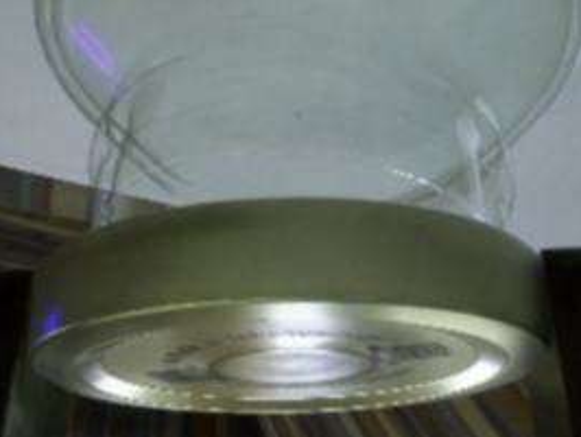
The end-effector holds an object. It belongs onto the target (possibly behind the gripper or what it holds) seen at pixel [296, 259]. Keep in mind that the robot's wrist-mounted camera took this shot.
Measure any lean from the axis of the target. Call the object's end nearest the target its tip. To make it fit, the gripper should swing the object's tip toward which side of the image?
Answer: Right
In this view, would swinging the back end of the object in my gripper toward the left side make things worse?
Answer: No
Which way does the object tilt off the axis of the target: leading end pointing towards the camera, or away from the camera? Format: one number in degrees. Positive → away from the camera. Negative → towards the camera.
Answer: -7.3
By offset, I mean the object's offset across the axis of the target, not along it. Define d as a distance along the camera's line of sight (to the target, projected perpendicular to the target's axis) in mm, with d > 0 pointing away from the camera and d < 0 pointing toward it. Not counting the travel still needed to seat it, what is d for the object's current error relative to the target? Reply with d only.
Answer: -3
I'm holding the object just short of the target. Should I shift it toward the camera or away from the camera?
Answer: I should shift it away from the camera.
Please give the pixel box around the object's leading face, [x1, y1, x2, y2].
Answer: [35, 195, 541, 349]
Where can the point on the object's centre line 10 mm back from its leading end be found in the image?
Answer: (291, 367)
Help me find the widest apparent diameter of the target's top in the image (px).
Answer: 413 px
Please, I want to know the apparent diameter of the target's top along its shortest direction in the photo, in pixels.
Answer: 189 px
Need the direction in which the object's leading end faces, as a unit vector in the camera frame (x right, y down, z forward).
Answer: [-0.02, -0.92, 0.38]
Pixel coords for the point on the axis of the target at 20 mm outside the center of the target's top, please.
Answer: (285, 399)
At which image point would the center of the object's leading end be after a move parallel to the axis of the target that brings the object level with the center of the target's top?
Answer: (293, 251)
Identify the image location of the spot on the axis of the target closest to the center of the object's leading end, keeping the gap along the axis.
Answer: (293, 300)
